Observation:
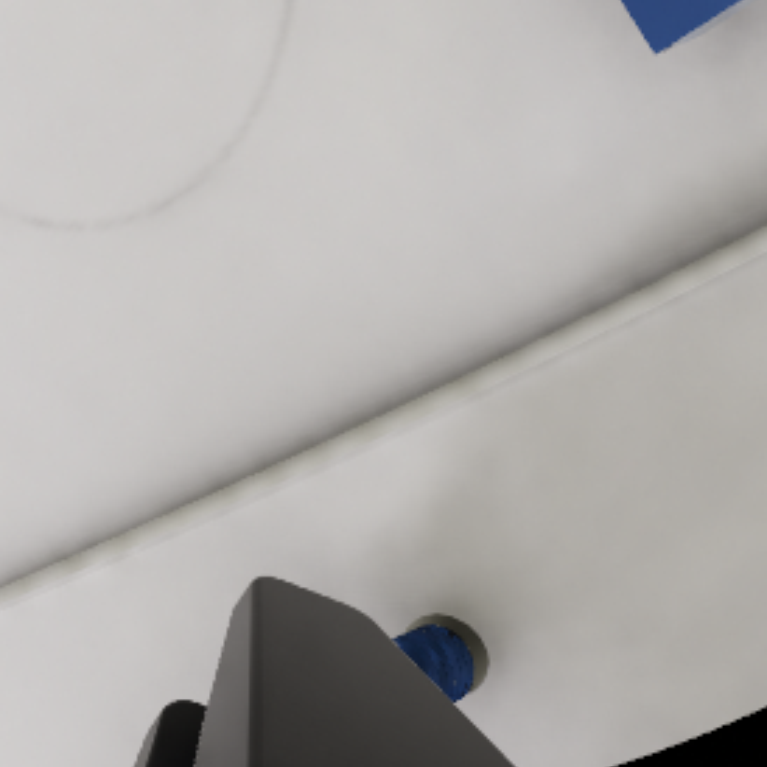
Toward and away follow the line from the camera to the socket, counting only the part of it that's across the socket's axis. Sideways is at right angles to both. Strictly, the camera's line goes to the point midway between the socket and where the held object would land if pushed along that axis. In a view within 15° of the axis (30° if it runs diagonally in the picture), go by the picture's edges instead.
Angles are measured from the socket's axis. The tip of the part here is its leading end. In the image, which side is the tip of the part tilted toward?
Right
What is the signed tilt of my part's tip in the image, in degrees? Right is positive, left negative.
14°
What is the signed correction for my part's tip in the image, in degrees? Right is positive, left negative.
-14°
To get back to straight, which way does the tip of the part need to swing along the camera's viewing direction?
Toward the camera
